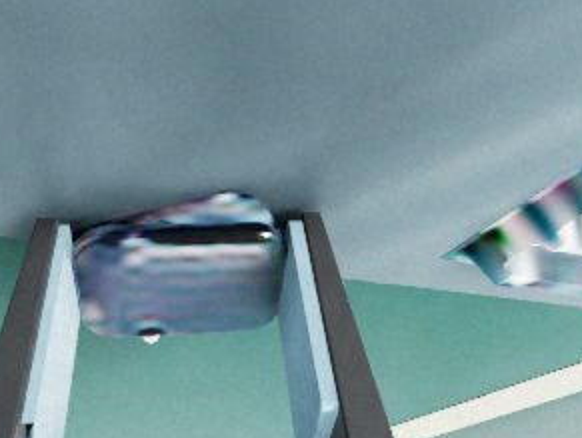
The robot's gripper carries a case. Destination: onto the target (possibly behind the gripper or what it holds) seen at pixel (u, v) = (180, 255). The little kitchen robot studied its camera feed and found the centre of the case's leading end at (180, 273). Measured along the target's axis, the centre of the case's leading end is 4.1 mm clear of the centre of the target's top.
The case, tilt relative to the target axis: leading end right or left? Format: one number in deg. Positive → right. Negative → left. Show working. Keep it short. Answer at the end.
Leading end at (180, 273)
10 mm back along its center line: (181, 314)
If it were straight, that would be at (182, 319)
The difference has a component of 0.5 px left
At about 4.74 px/mm, that's 0.5 / 4.74 = 0.1 mm
Its rear end leans asin(0.1 / 10) = 1° that way, so its leading end points right
=> 1

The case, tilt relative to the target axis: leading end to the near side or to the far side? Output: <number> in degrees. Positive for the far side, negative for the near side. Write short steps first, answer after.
If it were straight, the case would be seen about 66° from end-on
It's seen about 55° from end-on
Its rear end leans 66 - 55 = 11° to the near side, so its leading end points to the far side
=> 11
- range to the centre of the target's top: 14.7 cm
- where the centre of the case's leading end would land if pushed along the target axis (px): (180, 256)
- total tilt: 11°
